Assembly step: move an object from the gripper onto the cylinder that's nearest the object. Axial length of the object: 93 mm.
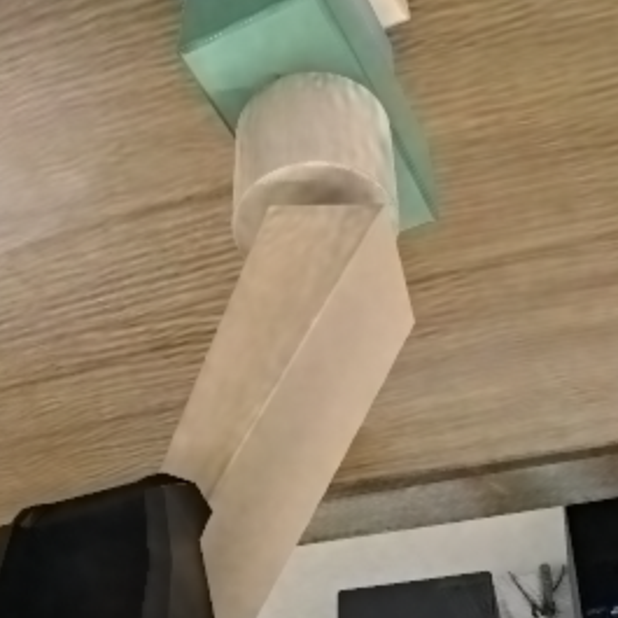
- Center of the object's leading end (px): (350, 261)
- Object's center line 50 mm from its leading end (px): (243, 498)
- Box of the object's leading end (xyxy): [279, 198, 416, 322]
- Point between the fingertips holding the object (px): (158, 571)
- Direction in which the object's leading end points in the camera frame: [0.40, -0.82, 0.41]
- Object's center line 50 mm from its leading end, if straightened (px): (360, 498)
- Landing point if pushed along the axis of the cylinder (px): (349, 234)
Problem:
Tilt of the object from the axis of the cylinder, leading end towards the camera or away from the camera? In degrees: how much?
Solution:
Towards, 5°
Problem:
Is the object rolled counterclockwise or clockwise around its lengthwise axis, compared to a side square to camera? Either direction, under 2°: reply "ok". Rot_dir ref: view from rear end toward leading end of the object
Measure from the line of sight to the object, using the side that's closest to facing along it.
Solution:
Counterclockwise
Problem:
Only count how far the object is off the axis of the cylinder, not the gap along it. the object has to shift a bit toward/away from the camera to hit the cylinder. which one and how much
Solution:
toward, 1.1 mm
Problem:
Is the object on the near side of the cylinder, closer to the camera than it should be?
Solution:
No
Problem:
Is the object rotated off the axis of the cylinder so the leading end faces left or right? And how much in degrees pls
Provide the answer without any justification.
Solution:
Right, 20°
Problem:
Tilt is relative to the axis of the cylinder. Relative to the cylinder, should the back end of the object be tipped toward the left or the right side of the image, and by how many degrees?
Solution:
Toward the right side, 20 degrees
